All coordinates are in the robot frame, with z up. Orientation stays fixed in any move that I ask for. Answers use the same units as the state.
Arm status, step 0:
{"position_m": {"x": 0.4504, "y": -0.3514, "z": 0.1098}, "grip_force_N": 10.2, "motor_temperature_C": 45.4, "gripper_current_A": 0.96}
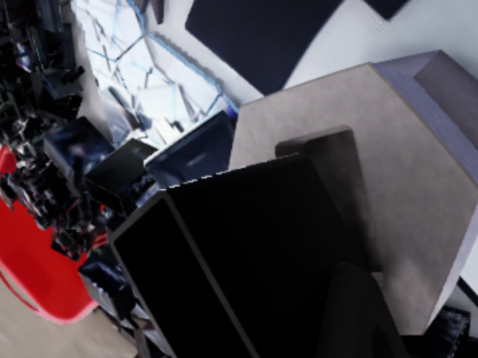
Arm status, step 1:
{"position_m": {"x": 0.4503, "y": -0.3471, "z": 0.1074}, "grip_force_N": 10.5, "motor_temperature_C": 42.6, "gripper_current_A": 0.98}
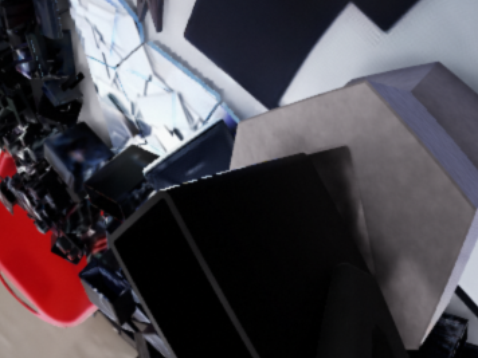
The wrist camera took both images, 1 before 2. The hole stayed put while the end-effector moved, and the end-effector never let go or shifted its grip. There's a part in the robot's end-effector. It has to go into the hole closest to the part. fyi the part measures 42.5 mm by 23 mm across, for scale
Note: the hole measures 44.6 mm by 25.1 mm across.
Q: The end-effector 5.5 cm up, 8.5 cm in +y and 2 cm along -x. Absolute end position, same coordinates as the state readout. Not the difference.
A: {"x": 0.4303, "y": -0.2621, "z": 0.1624}
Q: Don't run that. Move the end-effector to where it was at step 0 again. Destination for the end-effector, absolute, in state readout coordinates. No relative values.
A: {"x": 0.4504, "y": -0.3514, "z": 0.1098}
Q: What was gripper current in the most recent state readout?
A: 0.98 A
